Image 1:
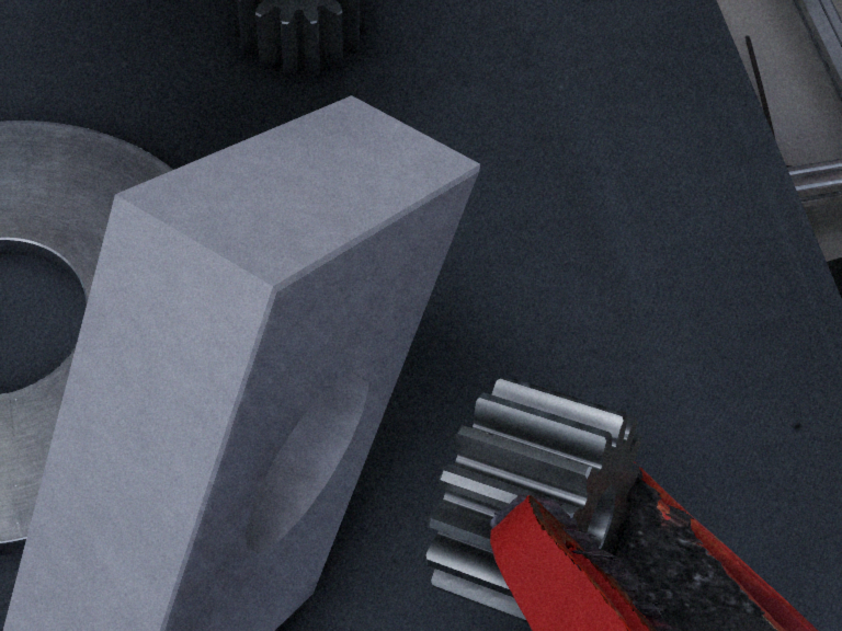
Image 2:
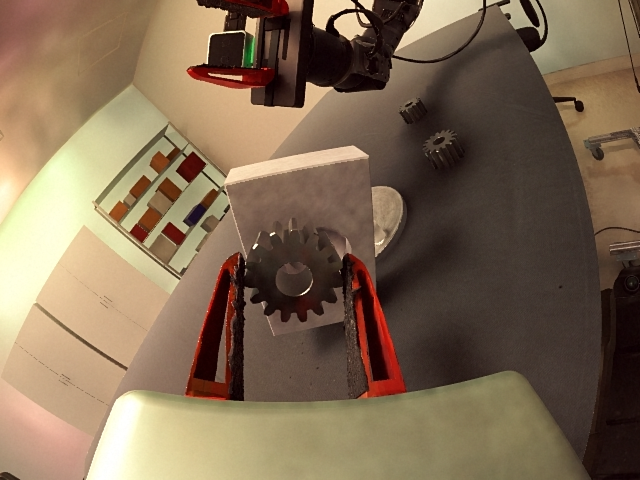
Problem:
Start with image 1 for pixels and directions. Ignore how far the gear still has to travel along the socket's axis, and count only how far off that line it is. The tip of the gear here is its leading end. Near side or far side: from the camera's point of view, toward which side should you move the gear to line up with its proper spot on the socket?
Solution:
Far side

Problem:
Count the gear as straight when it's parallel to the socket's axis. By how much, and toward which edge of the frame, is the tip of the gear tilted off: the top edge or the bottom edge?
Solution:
11° toward the bottom edge

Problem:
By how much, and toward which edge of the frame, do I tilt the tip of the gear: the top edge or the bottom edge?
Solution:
11° toward the top edge

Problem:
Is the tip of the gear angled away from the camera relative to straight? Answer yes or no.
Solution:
yes

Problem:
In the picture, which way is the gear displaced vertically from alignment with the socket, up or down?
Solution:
Up

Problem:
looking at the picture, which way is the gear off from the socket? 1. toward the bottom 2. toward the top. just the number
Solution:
2
